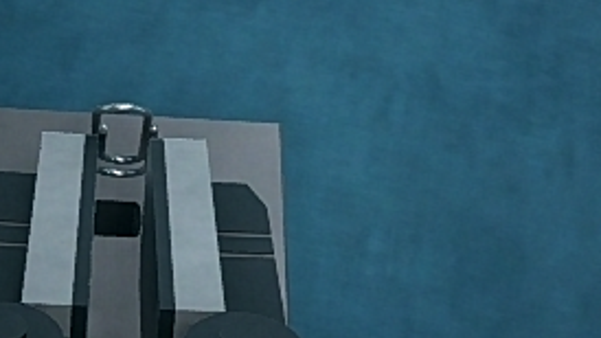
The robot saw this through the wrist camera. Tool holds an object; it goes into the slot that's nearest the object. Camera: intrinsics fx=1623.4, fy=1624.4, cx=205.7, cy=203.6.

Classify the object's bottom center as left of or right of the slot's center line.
Right
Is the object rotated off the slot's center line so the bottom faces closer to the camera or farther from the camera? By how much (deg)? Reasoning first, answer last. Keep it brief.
If it were straight, the object would be seen about 30° from end-on
It's seen about 16° from end-on
Its upper end leans 30 - 16 = 14° closer to the camera, so its bottom points farther from the camera
Final answer: Farther, 14 deg
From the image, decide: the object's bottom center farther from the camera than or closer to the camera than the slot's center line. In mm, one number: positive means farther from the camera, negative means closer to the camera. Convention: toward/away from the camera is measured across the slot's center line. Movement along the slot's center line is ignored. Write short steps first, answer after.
Bottom at (118,174), slot at (96,217)
Gap along the axis ≈ 21.8 mm
Pushed straight in, it lands at (106,251)
Its miss has a component of 32.1 px closer to the camera
Scale that way ≈ 6.18 px/mm
Offset = 32.1 / 6.18 = 5.2 mm
Final answer: -5.2
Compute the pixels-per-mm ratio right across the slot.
7.0
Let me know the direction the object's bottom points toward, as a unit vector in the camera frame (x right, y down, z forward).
[-0.08, 0.25, 0.96]
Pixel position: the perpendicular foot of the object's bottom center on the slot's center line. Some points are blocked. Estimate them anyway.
(108,138)
